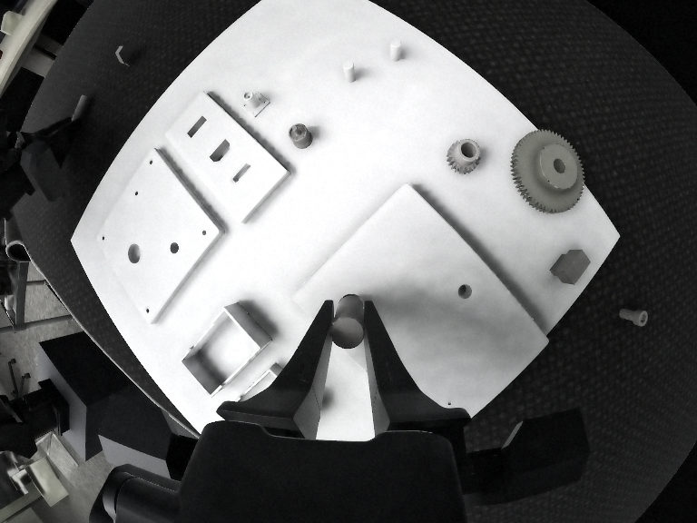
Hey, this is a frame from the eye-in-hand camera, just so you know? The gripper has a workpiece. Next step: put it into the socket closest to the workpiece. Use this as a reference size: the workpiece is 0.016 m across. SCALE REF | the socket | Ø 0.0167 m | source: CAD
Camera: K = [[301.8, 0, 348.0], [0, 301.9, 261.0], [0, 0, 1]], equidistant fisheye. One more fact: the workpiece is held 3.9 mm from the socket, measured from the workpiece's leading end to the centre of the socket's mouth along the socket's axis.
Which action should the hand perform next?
Swing the workpiece's back end 4 deg left and 4 deg toward the top of the picture, pivoting on its leading end. Then slide it straight in.
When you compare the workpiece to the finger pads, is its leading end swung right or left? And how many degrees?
0 deg
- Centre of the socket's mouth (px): [351, 307]
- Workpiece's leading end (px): [350, 308]
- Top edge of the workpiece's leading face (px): [350, 295]
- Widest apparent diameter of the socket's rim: 27 px
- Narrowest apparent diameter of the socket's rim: 26 px
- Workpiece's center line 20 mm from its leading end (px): [349, 316]
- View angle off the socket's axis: 11 deg
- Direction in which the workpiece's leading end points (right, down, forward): [0.04, -0.08, 1.00]
